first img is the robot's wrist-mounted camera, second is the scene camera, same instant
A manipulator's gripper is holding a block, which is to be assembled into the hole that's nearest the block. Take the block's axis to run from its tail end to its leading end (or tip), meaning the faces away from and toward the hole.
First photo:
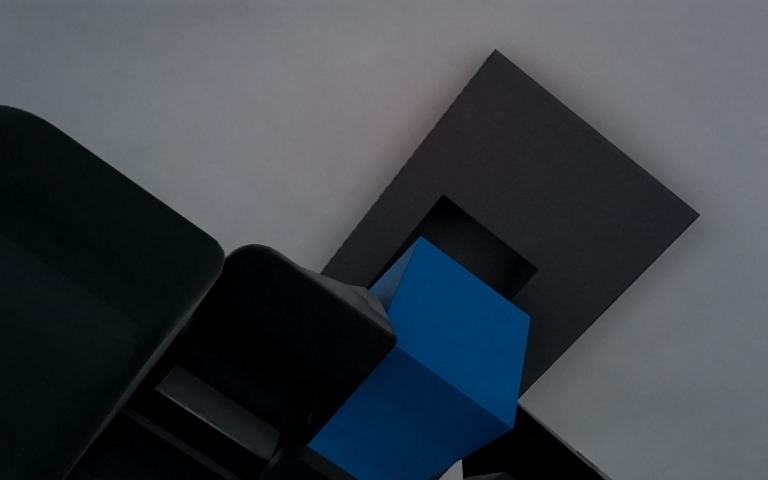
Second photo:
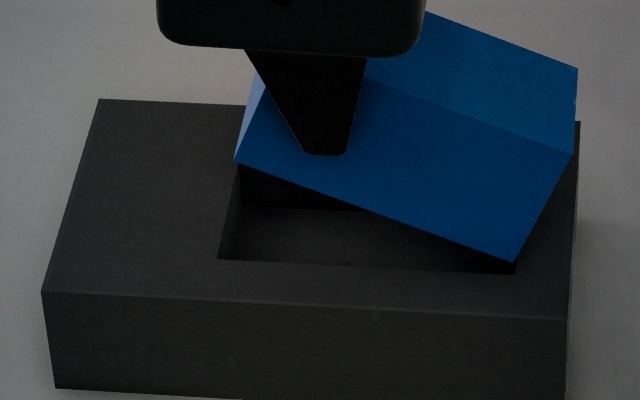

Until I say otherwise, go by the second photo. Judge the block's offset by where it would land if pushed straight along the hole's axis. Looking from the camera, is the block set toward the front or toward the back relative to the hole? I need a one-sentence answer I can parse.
It is set toward the front.
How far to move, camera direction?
2.7 mm away from the camera.
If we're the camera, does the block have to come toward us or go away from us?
away from us
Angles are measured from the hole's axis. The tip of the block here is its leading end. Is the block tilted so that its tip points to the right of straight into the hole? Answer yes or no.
no
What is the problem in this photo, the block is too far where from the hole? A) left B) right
B
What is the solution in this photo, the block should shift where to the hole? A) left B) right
A
